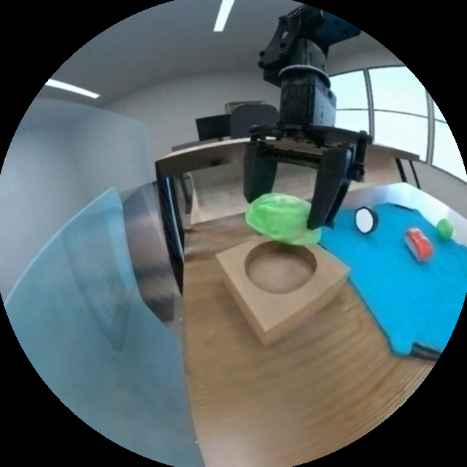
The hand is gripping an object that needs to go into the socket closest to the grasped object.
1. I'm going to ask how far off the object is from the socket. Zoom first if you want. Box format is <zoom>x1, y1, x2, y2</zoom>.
<zoom>220, 180, 370, 330</zoom>
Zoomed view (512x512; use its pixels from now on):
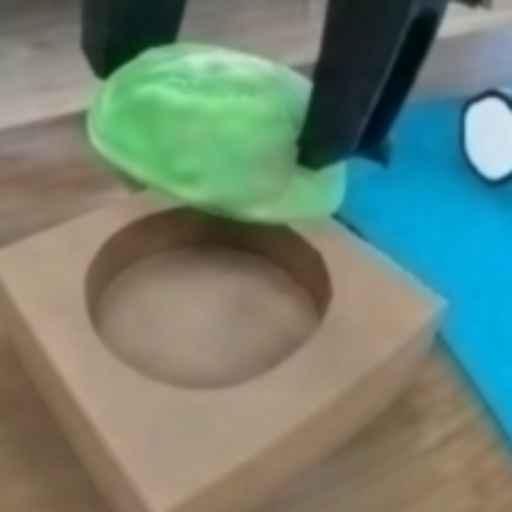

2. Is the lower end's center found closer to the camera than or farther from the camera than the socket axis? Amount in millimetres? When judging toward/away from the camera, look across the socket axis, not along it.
farther, 8.3 mm

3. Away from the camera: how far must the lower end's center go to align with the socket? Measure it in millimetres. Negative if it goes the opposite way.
-8.3

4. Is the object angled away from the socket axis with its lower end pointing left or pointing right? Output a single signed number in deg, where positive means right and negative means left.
-16

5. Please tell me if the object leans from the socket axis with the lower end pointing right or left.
left

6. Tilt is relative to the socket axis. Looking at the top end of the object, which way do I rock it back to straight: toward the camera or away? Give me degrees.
Toward the camera, 17°

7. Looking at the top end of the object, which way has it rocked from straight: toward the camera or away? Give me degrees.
Away from the camera, 17°

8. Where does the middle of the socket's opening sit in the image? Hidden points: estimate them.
[207, 281]

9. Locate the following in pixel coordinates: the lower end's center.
[212, 167]

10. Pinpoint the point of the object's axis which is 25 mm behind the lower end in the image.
[242, 64]

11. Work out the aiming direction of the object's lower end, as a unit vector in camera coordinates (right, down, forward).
[-0.21, 0.91, 0.36]

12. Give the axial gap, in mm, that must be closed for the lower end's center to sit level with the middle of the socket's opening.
28.8 mm

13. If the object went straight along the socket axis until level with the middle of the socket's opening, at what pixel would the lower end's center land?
[208, 259]

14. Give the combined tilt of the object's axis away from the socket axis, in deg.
23°
